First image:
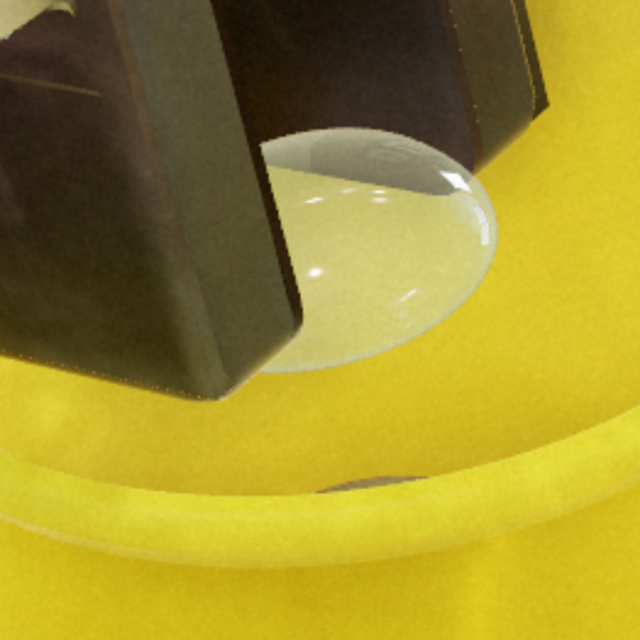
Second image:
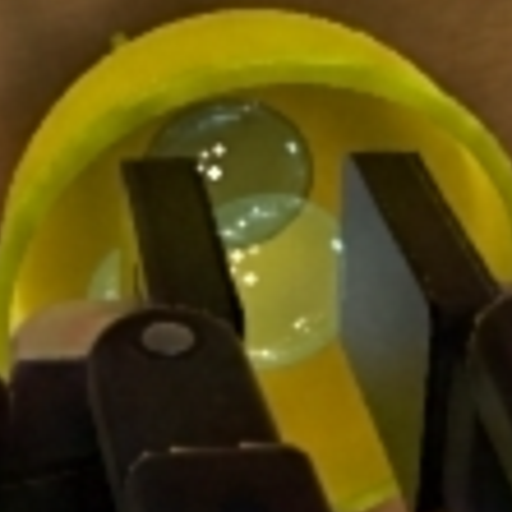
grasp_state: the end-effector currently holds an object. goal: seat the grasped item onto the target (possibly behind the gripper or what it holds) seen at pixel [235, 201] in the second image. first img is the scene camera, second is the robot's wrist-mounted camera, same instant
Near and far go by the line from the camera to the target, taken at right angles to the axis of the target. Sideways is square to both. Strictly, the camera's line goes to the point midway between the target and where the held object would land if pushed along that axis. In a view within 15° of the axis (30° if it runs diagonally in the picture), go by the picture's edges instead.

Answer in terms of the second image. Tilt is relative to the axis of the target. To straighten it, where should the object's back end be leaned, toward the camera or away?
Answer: It should be leaned away from the camera.
